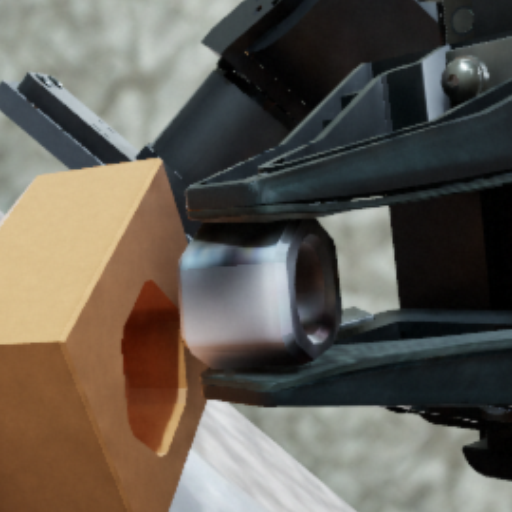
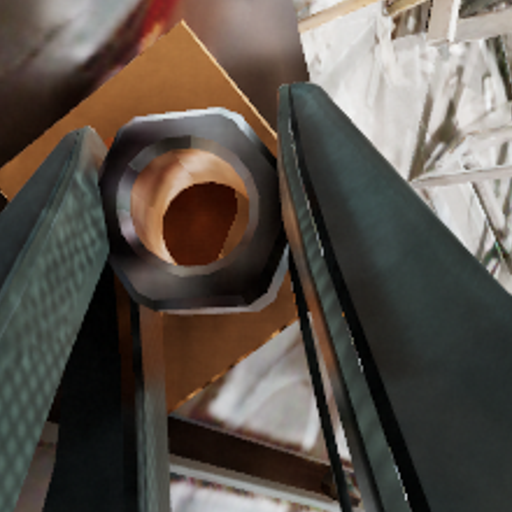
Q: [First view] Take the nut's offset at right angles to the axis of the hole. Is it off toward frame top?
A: Yes

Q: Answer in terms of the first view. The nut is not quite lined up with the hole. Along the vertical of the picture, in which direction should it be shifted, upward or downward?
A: Downward

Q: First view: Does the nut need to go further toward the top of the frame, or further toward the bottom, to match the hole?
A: Further toward the bottom

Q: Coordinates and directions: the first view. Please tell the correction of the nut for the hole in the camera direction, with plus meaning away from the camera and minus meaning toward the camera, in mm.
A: -3.8 mm

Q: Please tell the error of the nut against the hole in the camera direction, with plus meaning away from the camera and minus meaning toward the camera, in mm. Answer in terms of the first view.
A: +3.8 mm

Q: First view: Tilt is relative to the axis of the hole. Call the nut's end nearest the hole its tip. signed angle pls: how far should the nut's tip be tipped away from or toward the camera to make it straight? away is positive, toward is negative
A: -7°

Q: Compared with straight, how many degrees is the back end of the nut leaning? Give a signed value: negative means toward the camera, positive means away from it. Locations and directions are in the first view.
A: -7°

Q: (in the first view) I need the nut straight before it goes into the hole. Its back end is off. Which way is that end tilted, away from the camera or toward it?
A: Toward the camera.
